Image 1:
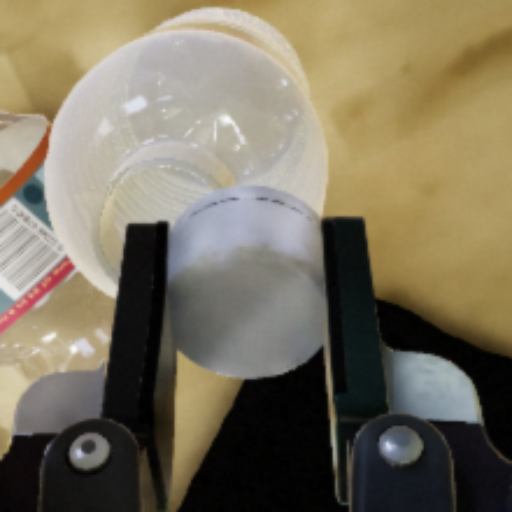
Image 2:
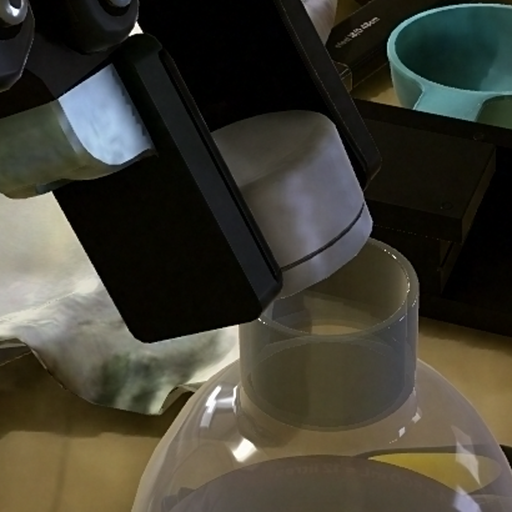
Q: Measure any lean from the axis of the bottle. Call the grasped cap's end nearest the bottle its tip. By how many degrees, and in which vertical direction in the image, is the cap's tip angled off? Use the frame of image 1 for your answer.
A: 22° up
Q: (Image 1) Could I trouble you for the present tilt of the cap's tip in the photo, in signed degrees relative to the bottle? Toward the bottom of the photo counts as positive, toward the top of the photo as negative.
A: -22°
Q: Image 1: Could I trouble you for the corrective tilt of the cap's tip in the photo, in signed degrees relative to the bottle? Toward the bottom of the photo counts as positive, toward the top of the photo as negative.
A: +22°
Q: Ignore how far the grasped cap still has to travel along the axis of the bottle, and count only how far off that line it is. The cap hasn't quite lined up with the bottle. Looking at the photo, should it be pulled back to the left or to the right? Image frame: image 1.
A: It should be pulled back to the left.
